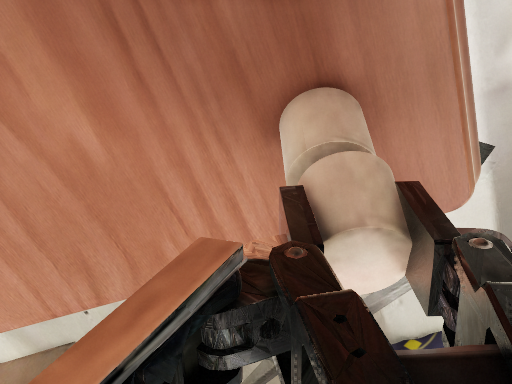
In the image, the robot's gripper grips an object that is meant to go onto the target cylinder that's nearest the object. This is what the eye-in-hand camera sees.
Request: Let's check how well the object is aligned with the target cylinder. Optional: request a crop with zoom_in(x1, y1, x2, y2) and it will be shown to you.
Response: zoom_in(260, 120, 450, 310)
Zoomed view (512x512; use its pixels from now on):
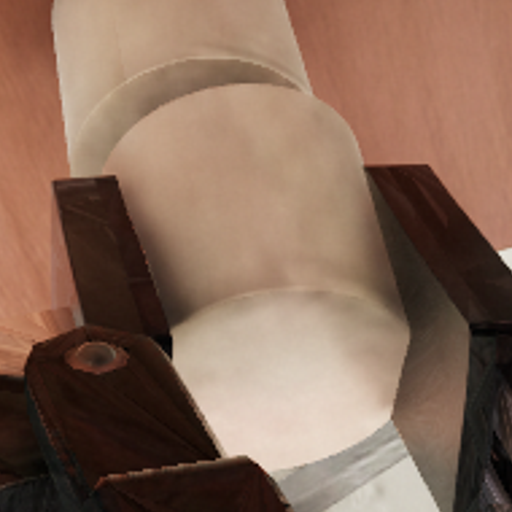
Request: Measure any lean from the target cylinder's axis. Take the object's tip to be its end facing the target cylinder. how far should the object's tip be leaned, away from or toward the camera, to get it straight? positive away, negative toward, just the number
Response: +3.5°
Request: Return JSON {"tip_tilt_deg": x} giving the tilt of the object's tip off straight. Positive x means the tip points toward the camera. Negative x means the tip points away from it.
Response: {"tip_tilt_deg": 3.5}
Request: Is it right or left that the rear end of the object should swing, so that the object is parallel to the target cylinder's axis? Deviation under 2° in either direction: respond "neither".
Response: neither
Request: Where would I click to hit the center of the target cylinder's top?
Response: [197, 160]
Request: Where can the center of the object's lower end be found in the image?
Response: [228, 180]
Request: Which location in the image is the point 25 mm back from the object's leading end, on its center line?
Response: [269, 354]
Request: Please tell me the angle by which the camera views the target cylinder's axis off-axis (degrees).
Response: 41.2°
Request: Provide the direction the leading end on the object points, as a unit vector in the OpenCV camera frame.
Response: [-0.06, -0.70, 0.71]
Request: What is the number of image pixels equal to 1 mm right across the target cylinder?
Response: 8.9
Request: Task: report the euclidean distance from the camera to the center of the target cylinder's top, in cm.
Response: 18.1 cm
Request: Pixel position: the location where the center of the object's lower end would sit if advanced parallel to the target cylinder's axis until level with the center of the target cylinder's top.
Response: [221, 155]
